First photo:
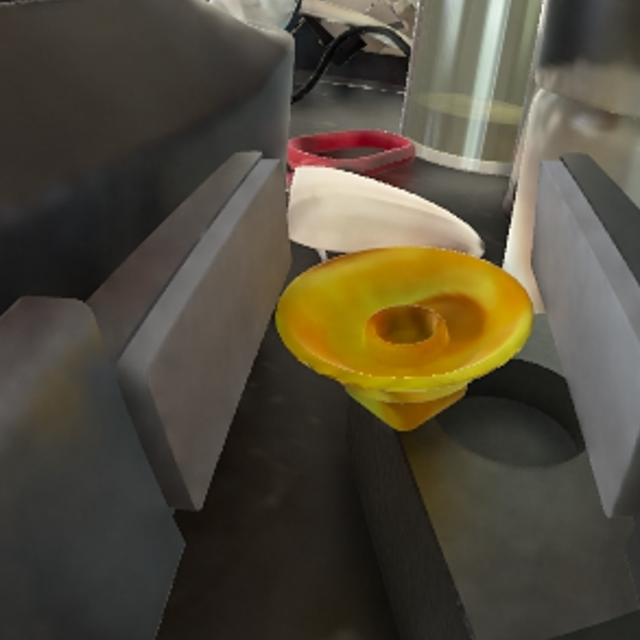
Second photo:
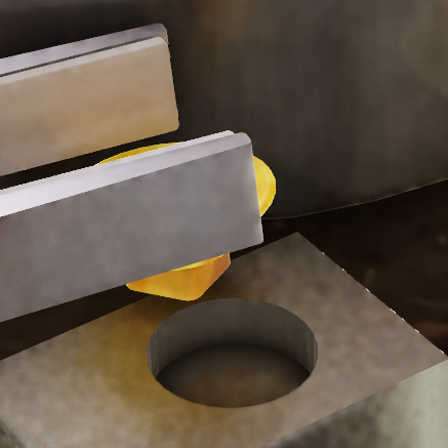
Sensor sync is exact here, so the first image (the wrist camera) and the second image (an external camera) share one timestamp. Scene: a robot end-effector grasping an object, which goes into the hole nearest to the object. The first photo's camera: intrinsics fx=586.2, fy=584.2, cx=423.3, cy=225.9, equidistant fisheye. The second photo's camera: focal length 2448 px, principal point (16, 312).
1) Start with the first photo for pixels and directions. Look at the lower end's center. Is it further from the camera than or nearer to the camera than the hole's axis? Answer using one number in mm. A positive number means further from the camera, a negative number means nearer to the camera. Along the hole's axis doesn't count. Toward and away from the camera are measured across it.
-7.2
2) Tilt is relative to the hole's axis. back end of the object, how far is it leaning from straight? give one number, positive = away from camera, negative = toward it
-3°
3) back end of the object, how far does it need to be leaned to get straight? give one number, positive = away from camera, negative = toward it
+3°
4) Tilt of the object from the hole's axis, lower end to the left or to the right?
Right
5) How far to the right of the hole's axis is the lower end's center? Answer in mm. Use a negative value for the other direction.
-17.9
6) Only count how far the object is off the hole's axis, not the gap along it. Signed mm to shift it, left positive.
-17.9 mm
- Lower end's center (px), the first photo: (406, 391)
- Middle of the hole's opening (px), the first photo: (514, 405)
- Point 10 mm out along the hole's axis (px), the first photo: (528, 359)
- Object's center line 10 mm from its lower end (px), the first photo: (405, 341)
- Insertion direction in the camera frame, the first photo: [-0.14, 0.91, 0.38]
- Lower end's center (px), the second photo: (178, 275)
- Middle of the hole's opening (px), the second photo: (231, 351)
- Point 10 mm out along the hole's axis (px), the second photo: (230, 306)
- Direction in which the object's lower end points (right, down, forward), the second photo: [0.14, 0.85, 0.51]
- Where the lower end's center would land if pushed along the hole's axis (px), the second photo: (179, 291)
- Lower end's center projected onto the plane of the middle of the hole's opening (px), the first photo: (403, 408)
